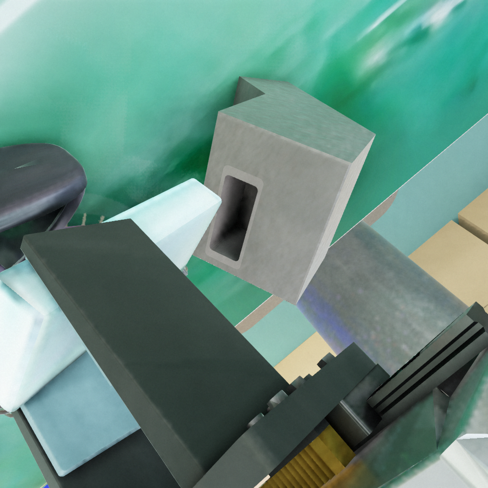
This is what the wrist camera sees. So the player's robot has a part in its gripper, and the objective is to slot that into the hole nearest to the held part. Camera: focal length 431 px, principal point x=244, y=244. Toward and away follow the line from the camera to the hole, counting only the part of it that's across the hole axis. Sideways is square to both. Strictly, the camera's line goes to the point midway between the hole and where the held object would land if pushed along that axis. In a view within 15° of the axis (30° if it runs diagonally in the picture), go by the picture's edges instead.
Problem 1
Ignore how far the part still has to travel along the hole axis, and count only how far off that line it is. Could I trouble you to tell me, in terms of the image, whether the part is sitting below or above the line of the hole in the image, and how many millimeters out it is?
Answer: Above, 10 mm
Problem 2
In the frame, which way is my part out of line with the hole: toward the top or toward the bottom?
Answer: top
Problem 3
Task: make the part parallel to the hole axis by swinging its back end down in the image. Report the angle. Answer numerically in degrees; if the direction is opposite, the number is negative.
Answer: 1.3
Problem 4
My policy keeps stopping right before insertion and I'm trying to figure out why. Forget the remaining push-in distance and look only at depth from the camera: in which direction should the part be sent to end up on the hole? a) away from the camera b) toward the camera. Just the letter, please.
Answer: a
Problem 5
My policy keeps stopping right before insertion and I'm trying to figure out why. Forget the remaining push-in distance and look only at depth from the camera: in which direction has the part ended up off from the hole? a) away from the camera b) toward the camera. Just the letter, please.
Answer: b
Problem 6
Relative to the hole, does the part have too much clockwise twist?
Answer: Yes.
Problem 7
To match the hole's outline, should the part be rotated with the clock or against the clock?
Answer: against
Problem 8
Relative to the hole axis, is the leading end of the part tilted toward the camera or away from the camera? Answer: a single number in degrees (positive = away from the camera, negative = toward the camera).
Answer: 3.8
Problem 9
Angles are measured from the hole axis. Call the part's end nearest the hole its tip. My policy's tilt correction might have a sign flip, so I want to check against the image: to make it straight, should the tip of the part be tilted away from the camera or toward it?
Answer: The tip should be tilted toward the camera.
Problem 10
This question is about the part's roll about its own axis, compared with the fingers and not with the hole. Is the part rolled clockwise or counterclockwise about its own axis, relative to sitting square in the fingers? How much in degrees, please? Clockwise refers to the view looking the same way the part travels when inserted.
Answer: clockwise, 0.6 degrees
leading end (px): x=187, y=227
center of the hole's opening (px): x=232, y=220
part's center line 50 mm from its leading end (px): x=108, y=280
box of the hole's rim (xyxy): [208, 173, 258, 262]
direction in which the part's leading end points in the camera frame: [0.39, -0.37, 0.84]
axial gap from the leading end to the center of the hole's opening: 41 mm
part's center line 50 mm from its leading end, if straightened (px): x=105, y=287
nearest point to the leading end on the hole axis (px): x=190, y=255
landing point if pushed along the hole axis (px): x=231, y=195
